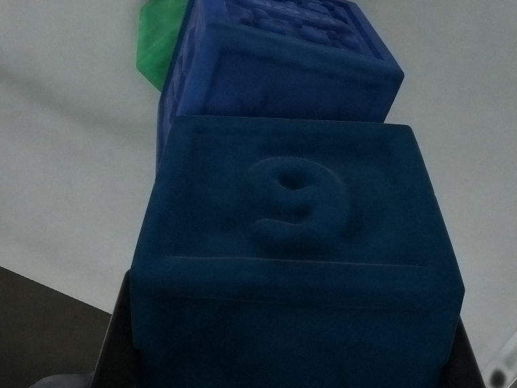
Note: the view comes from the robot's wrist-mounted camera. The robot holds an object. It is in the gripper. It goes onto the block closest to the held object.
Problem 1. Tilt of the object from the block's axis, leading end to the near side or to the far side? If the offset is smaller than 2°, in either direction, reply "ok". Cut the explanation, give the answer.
far side
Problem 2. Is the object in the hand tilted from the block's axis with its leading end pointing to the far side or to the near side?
far side
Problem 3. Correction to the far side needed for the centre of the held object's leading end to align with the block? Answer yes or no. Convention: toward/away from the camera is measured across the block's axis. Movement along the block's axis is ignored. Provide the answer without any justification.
no
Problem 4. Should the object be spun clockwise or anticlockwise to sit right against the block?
clockwise
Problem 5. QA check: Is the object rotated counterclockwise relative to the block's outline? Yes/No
Yes
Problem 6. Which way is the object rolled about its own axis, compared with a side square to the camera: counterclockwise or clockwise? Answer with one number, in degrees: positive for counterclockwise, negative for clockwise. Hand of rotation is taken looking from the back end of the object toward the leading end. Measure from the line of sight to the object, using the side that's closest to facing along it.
-4
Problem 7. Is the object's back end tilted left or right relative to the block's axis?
left
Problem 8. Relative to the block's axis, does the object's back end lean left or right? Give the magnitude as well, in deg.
8° left
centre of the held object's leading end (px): [285, 211]
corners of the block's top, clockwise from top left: [207, 22], [409, 75], [333, 234], [153, 200]
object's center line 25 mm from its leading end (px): [285, 281]
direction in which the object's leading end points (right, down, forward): [0.05, -0.50, 0.87]
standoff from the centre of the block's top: 19 mm
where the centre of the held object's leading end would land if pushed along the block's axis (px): [274, 168]
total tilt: 8°
